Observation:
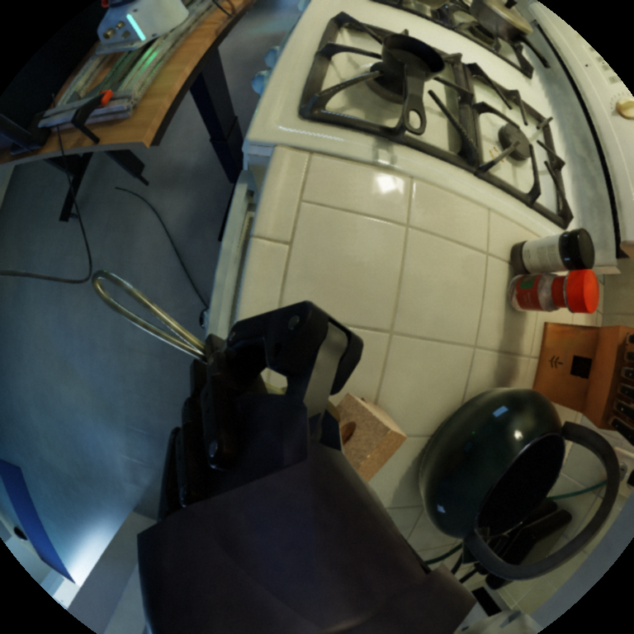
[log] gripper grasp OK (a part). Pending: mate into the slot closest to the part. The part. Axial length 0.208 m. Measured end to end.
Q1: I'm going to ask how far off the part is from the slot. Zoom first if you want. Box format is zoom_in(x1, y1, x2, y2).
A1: zoom_in(230, 370, 370, 510)
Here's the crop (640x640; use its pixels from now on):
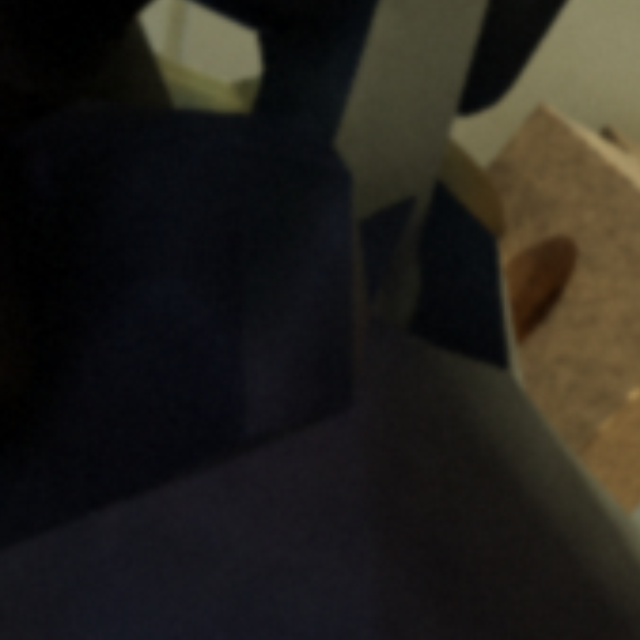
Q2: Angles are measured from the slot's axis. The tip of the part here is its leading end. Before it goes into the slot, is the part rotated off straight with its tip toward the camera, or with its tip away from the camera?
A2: It's rotated with its tip toward the camera.
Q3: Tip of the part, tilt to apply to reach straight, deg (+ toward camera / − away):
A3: -20°
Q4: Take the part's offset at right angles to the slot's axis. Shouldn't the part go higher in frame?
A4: No
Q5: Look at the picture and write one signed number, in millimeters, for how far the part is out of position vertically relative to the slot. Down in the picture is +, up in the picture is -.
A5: -8 mm
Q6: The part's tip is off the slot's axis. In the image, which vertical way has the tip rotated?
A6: Down
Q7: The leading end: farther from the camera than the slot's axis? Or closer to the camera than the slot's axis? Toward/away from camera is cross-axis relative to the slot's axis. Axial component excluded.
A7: farther
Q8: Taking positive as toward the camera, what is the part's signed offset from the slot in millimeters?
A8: -3 mm
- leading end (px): (495, 255)
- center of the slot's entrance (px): (506, 309)
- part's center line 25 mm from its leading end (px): (379, 201)
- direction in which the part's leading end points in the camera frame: [0.78, 0.54, 0.32]
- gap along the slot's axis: 5 mm
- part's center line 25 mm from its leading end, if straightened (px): (409, 221)
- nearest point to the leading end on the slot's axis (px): (489, 303)
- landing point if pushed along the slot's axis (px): (511, 262)
